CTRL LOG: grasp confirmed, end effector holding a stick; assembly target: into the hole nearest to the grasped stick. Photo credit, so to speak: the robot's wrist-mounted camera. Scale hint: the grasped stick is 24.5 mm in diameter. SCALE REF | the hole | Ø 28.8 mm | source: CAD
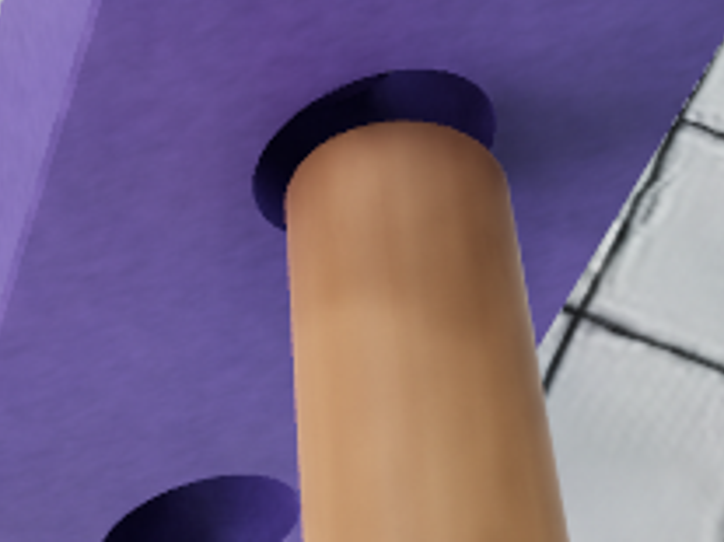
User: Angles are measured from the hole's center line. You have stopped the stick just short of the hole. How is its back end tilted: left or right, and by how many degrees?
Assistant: Left, 13°

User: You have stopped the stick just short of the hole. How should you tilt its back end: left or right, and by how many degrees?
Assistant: Right, 13°
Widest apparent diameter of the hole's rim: 256 px
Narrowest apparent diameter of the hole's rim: 151 px
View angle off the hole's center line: 55 degrees
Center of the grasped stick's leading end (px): (395, 191)

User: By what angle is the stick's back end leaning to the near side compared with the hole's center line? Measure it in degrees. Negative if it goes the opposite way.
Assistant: 7
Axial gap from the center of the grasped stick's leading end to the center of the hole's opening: 5.2 mm
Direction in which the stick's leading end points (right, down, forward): [-0.01, -0.64, 0.77]

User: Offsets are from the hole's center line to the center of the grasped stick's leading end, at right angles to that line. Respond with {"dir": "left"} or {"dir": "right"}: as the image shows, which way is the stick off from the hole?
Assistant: {"dir": "right"}

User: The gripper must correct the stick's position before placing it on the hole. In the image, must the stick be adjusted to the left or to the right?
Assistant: To the left
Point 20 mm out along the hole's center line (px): (437, 303)
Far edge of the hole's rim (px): (404, 223)
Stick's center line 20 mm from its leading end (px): (412, 343)
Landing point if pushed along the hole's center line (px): (380, 155)
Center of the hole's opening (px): (375, 157)
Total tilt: 15 degrees
